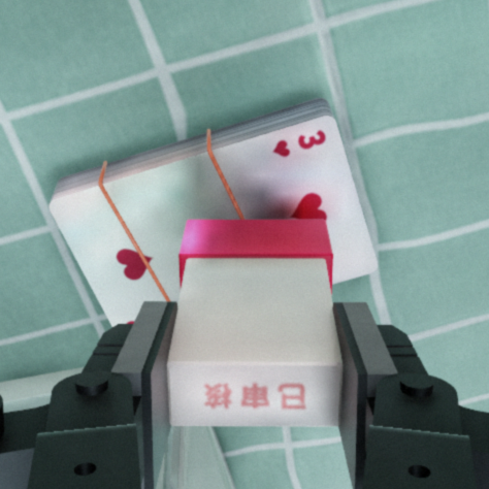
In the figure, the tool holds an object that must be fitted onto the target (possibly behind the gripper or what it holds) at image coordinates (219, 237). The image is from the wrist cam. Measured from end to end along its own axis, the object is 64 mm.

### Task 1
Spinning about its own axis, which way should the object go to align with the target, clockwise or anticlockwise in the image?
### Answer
It should go anticlockwise.
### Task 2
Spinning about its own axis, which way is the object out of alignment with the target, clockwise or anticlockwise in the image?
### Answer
It's out clockwise.
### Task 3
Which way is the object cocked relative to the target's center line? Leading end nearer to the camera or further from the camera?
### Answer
further
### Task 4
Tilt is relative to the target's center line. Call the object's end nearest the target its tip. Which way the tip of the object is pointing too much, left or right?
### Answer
It points too much to the right.
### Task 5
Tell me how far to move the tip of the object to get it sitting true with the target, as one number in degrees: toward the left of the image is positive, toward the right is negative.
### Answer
3.4°
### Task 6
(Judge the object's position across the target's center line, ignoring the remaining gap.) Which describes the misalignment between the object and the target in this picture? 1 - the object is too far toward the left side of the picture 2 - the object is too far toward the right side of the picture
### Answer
2
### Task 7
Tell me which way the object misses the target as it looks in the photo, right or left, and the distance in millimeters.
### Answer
Right, 10.2 millimeters
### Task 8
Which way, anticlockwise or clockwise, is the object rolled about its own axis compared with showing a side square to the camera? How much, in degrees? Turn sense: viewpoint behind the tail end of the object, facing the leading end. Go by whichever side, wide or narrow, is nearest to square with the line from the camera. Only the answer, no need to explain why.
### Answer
anticlockwise, 0.6°
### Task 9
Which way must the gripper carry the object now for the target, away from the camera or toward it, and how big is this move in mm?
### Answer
Away from the camera, 5.4 mm.
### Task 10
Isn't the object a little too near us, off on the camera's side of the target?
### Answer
Yes
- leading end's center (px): x=256, y=248
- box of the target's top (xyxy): [43, 108, 381, 347]
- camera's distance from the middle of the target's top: 21.7 cm
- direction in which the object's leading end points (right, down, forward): [0.01, -0.34, 0.94]
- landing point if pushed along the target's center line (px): x=253, y=219
